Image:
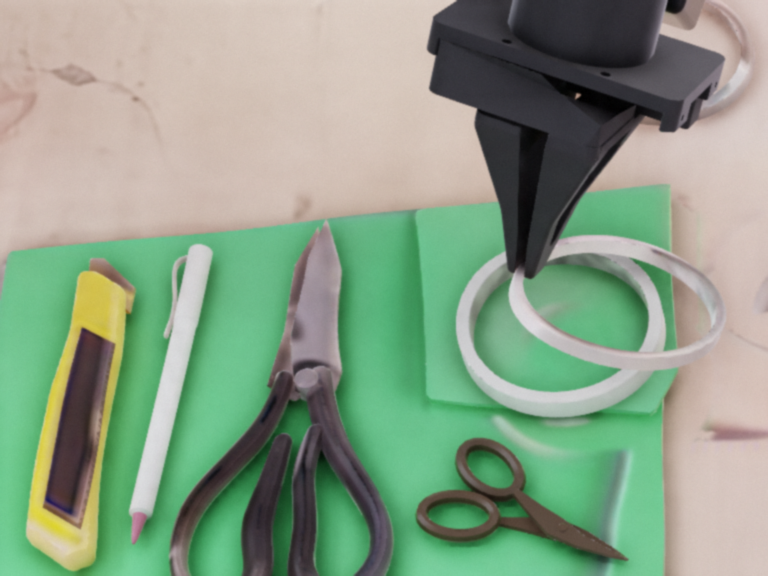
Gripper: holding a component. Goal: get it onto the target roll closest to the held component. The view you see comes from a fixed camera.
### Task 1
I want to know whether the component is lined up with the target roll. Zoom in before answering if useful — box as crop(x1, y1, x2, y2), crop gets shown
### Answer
crop(318, 110, 768, 560)
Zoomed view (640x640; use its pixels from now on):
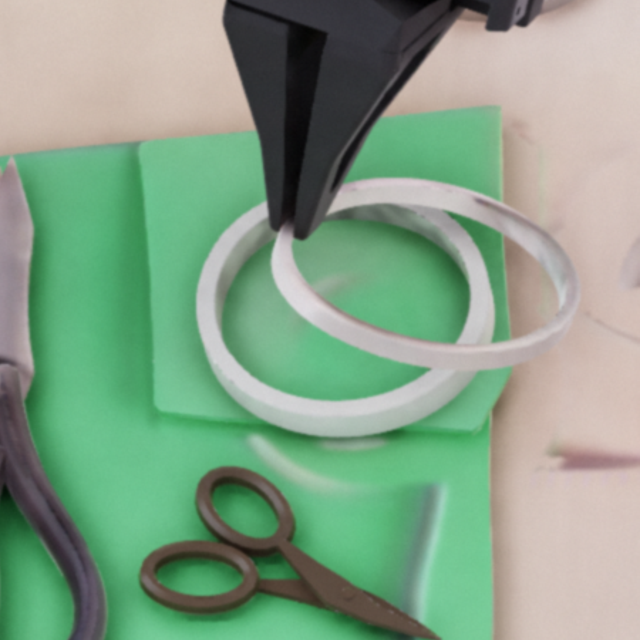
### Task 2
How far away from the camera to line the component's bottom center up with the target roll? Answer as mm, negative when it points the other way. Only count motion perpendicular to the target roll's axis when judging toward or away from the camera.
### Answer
13.0
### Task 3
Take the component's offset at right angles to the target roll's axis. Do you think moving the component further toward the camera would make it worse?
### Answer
Yes
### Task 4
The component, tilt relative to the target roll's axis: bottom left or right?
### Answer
Left
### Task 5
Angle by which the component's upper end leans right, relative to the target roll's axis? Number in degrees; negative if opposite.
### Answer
15
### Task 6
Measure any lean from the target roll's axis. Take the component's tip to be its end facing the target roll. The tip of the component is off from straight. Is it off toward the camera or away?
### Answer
toward
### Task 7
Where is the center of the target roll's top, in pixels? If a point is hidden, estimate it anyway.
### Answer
[340, 295]
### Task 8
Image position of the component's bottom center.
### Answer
[422, 283]
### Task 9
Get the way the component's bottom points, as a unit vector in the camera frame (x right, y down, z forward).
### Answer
[-0.15, 0.80, 0.58]
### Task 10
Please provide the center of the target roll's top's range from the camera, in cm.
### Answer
96.2 cm
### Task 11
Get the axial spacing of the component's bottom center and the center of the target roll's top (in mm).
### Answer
18.3
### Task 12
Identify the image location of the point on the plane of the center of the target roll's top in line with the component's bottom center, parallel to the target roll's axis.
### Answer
[425, 323]
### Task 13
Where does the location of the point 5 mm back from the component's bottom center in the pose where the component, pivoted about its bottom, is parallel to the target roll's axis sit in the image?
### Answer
[421, 272]
